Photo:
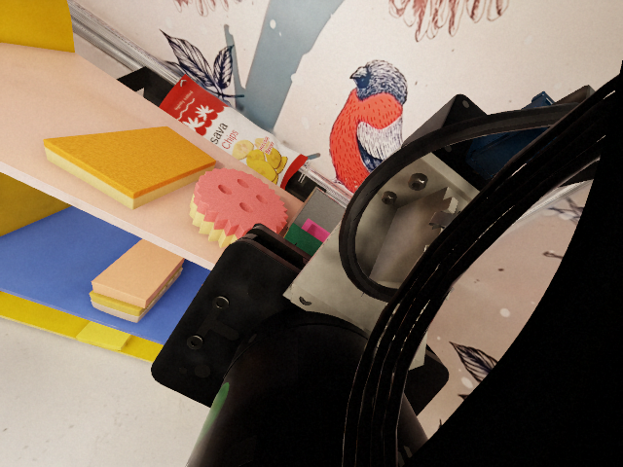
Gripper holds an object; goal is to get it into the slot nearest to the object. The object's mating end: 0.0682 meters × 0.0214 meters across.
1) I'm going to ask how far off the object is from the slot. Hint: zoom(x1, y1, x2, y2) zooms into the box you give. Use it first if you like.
zoom(220, 150, 390, 320)
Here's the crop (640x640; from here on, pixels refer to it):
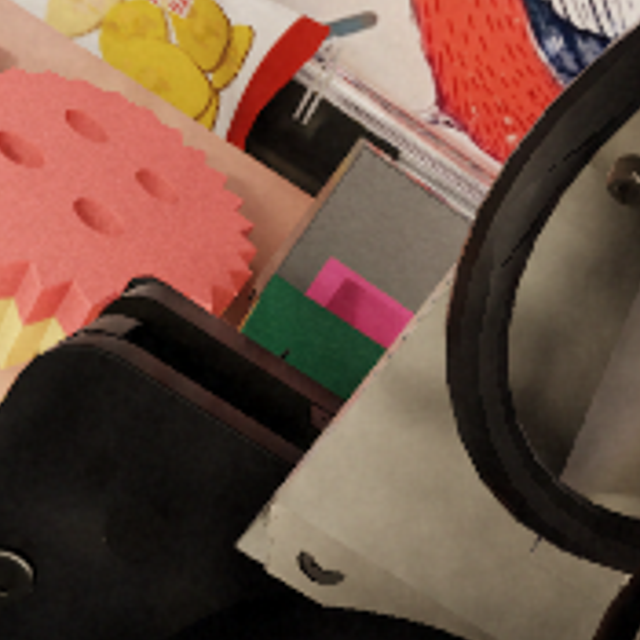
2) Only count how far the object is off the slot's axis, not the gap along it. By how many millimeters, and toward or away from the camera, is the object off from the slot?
6.0 mm toward the camera.
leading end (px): (342, 353)
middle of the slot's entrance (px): (410, 358)
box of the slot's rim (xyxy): [308, 276, 509, 434]
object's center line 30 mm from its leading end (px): (337, 389)
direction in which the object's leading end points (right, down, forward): [0.05, -0.31, 0.95]
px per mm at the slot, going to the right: 2.9
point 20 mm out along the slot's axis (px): (416, 382)
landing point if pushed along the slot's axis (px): (342, 351)
